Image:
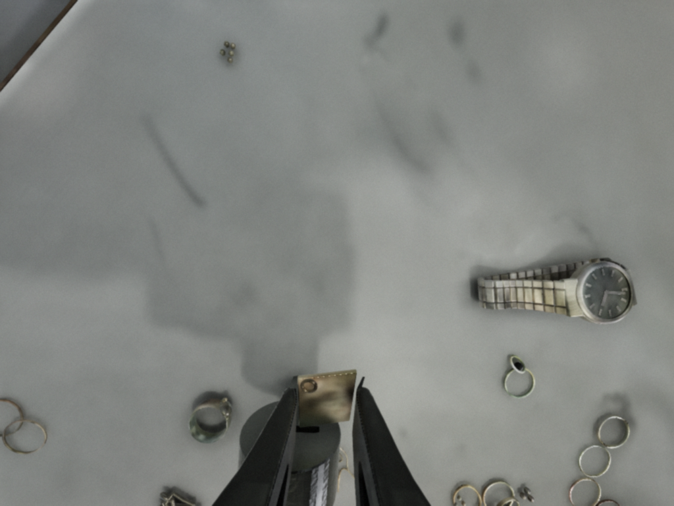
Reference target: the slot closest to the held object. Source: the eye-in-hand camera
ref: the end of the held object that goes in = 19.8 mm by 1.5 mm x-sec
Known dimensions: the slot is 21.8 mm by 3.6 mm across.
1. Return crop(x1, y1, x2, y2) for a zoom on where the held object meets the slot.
crop(220, 280, 420, 480)
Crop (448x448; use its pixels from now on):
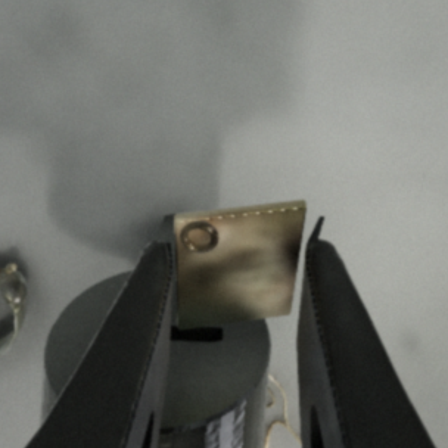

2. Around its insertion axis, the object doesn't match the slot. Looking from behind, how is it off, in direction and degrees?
Counter-clockwise by 7°

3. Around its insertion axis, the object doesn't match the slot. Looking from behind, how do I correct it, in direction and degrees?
Clockwise by 7°

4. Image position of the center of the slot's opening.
(161, 332)

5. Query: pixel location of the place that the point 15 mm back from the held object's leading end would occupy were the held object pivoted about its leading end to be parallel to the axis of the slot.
(241, 232)

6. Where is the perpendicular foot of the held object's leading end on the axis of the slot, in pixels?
(164, 292)

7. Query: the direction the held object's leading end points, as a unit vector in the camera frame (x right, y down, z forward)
[-0.01, 0.86, 0.52]

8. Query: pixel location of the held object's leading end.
(235, 319)

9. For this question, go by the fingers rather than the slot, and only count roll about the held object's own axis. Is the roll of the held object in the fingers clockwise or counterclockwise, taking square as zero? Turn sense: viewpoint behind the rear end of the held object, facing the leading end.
Counterclockwise

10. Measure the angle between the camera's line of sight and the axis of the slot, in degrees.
53

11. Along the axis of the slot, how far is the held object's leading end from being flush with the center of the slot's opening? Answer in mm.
7 mm

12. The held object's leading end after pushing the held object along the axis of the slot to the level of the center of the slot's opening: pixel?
(231, 361)

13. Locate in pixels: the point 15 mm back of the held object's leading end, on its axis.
(233, 269)

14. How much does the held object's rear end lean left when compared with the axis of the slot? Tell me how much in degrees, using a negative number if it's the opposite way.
+5

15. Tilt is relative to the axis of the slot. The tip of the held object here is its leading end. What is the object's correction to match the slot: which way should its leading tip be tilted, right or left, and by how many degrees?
Left, 5 degrees

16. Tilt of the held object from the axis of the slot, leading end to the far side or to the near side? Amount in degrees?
28° to the far side

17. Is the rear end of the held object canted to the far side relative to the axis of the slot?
No

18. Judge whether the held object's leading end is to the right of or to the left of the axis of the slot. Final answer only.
Right

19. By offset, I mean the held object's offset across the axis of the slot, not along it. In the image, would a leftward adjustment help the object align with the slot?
Yes

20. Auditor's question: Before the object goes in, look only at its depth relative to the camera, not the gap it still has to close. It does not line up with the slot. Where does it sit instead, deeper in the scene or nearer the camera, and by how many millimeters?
Nearer the camera, 6 mm

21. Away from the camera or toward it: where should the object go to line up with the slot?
Away from it

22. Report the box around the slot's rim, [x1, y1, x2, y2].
[97, 323, 223, 342]
